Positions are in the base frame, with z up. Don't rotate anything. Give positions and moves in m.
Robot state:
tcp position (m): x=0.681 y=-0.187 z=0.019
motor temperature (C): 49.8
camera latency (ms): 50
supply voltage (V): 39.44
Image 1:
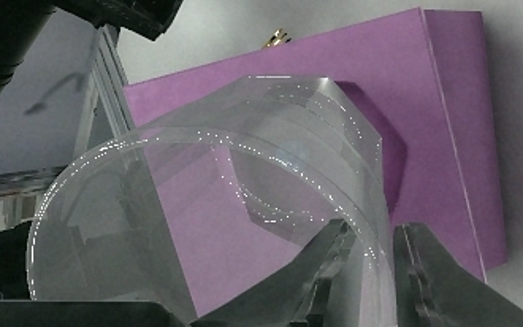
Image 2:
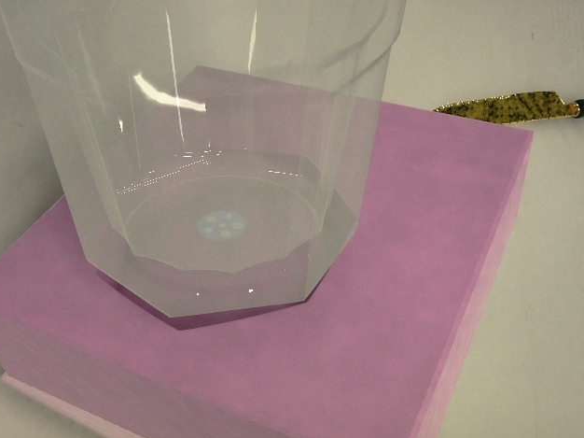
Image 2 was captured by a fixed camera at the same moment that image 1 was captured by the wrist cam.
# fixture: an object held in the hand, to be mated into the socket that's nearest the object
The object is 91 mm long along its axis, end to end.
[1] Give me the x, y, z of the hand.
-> x=0.681 y=-0.187 z=0.019

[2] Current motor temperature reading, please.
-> 49.8 C
